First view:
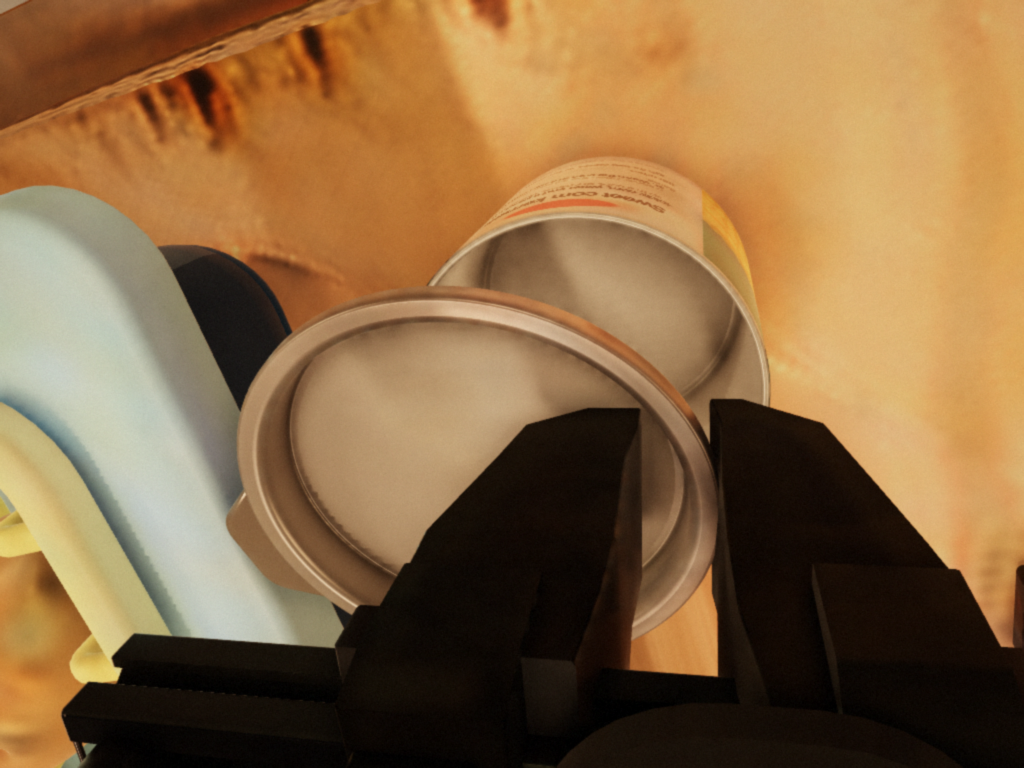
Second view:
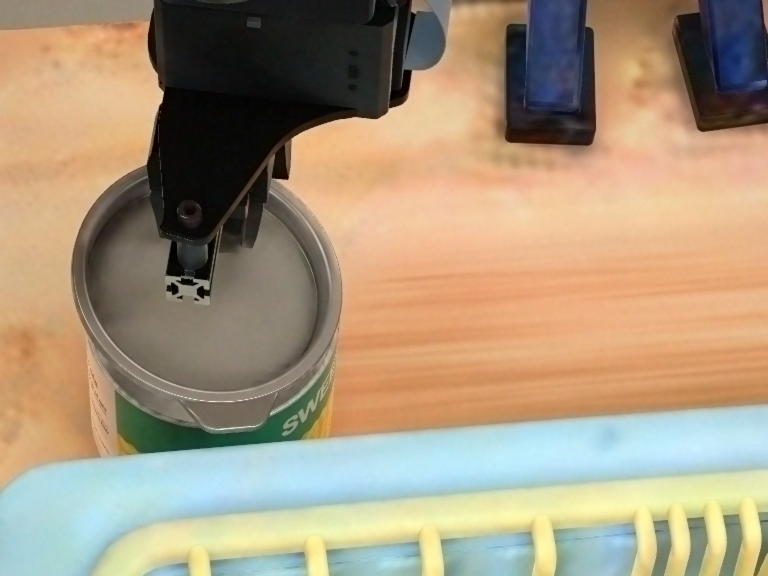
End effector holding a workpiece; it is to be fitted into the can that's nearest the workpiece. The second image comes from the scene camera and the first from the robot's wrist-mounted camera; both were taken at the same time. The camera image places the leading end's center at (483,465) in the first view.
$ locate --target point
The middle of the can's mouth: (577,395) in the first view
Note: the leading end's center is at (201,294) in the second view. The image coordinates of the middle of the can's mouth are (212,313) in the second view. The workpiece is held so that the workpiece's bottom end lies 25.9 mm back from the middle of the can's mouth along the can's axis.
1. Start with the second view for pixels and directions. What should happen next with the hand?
Tilt the workpiece's back end 11.2° to the left, pivoting on its leading end. Move the workpiece 2.6 mm to the right and 9.0 mm further from the camera. Then guide it straight in.
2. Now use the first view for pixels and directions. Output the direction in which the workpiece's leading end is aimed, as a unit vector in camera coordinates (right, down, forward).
[0.18, -0.57, 0.80]
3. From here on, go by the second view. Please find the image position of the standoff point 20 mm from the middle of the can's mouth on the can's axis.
(212,272)
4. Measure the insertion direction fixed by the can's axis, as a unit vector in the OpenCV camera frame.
[-0.05, 0.48, 0.88]
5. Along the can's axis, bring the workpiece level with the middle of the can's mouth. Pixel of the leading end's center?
(201,347)
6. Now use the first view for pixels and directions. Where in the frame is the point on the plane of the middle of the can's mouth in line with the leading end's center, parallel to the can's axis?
(520,387)
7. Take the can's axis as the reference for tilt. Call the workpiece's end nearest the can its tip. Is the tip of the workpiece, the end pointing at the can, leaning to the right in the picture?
No
